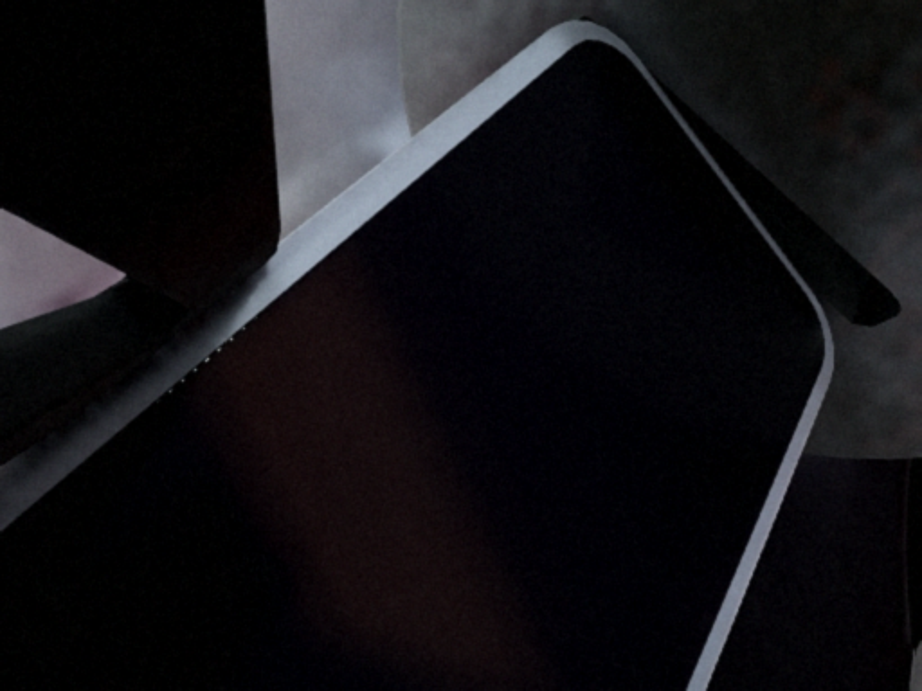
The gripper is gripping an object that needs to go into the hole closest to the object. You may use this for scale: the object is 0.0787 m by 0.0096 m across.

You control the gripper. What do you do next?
Twist the object 11° anticlockwise, as seen from its back end. Move the object 1.1 mm to the right and 1.8 mm nearer to the camera. Then push it straight in.
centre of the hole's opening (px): (726, 176)
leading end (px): (712, 186)
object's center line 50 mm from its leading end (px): (588, 361)
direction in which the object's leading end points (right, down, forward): [0.55, -0.63, 0.55]
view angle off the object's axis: 35°
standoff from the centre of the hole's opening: 1.9 mm
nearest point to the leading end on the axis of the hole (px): (722, 182)
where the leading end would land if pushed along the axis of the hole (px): (716, 180)
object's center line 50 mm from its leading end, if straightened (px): (590, 369)
